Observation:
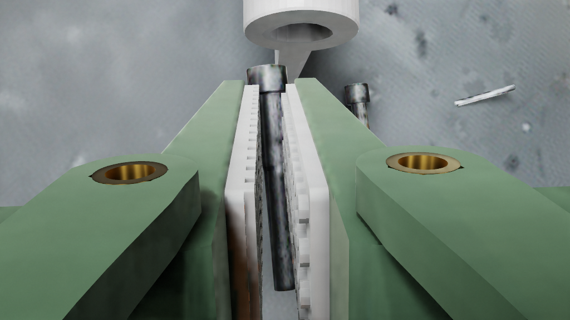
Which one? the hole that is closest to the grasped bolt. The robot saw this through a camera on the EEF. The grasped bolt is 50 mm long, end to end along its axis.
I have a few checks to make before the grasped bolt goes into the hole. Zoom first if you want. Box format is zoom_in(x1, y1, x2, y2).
zoom_in(130, 10, 380, 260)
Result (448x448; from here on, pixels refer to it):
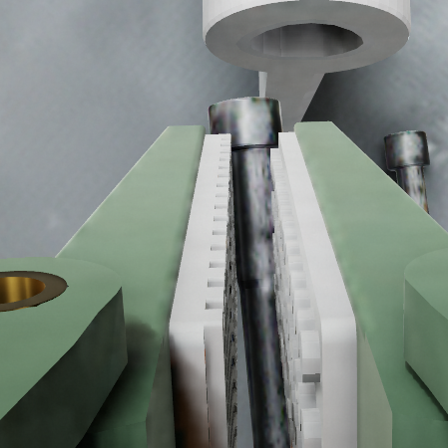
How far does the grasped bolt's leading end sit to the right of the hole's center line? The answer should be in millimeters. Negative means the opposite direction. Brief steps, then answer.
Leading end at (243, 101), hole at (306, 40)
Gap along the axis ≈ 7.9 mm
Pushed straight in, it lands at (242, 41)
Its miss has a component of 64.0 px left
Scale that way ≈ 7.87 px/mm
Offset = 64.0 / 7.87 = 8.1 mm
Answer: -8.1
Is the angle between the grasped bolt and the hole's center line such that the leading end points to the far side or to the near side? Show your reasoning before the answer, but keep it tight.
Leading end at (243, 101)
30 mm back along its center line: (266, 338)
If it were straight, that would be at (247, 339)
The difference has a component of 1.5 px to the far side
At about 0.61 px/mm, that's 1.5 / 0.61 = 2.5 mm
Its tail end leans asin(2.5 / 30) = 5° that way, so its leading end points to the near side
Answer: near side
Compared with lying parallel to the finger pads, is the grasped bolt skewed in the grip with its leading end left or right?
left
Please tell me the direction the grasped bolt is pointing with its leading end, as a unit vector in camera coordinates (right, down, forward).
[-0.10, -0.99, 0.06]
